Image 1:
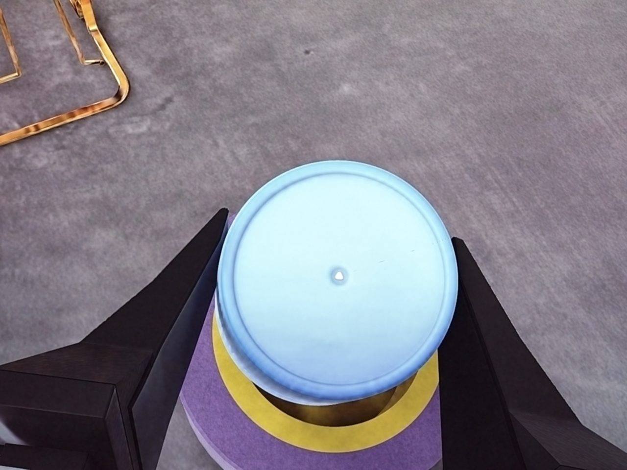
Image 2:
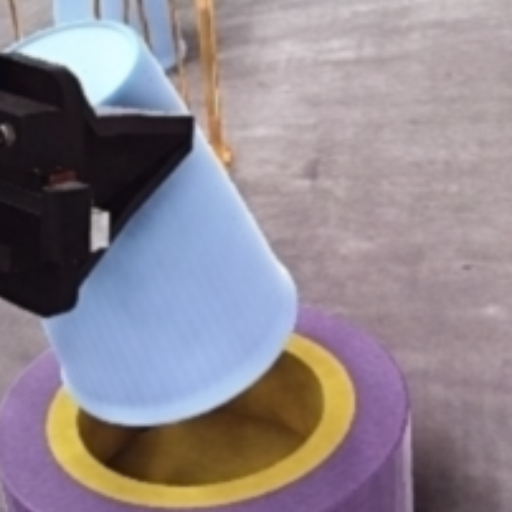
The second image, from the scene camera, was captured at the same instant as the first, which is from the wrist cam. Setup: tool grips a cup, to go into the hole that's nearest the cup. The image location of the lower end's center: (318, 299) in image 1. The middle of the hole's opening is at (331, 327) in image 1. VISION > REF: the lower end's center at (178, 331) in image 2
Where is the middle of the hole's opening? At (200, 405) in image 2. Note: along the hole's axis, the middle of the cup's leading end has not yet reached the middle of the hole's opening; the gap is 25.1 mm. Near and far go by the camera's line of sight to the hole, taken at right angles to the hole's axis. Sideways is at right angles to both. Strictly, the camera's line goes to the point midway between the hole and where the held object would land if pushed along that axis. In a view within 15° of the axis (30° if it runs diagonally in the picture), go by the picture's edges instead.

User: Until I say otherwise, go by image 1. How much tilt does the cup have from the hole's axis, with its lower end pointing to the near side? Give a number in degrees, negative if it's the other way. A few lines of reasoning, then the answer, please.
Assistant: If it were straight, the cup would be seen about 20° from end-on
It's seen about 4° from end-on
Its top leans 20 - 4 = 16° to the near side, so its lower end points to the far side
Answer: -16
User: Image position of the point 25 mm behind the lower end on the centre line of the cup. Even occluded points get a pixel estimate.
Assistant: (321, 295)
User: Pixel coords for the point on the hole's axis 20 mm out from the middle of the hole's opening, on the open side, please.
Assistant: (339, 314)
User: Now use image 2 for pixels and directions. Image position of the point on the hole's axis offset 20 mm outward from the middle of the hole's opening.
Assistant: (195, 357)
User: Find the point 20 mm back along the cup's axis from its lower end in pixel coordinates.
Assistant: (157, 289)
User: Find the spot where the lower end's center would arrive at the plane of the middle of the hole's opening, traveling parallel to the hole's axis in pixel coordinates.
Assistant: (186, 391)
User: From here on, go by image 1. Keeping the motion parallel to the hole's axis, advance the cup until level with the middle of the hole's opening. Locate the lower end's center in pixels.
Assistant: (310, 317)
